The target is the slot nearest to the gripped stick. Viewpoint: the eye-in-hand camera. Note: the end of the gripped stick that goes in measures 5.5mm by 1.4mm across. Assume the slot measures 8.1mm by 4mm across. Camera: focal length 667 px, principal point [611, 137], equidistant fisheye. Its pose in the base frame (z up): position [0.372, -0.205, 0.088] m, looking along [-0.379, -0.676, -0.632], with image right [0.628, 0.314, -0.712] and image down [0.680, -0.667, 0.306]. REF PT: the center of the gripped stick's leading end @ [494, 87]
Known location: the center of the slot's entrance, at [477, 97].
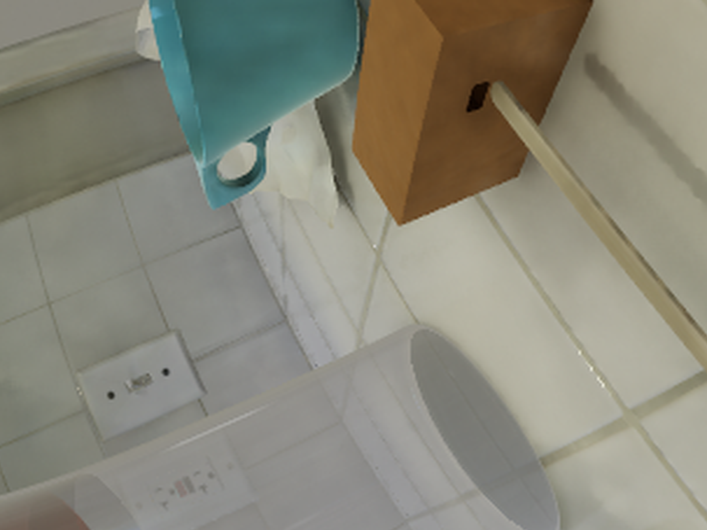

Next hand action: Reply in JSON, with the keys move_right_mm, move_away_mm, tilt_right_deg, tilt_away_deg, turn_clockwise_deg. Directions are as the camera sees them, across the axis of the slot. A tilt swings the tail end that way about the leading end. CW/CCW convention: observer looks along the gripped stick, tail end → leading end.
{"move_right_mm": -3.7, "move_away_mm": 4.7, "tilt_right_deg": 0, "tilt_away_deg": 1, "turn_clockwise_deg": 3}
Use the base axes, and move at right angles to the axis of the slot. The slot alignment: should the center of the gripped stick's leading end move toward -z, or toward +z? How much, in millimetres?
+z, 0.3 mm
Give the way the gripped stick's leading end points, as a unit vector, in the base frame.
[-1.00, 0.04, -0.02]
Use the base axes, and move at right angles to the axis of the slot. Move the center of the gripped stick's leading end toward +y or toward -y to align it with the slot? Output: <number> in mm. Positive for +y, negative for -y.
-5.9
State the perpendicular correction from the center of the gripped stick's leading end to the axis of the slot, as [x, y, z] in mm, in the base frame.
[-0.3, -5.9, 0.3]
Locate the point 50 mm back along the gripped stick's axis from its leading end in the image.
[663, 300]
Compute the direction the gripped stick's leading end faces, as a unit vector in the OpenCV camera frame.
[-0.60, -0.71, 0.36]
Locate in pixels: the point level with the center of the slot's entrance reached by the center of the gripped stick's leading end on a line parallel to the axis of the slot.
[485, 75]
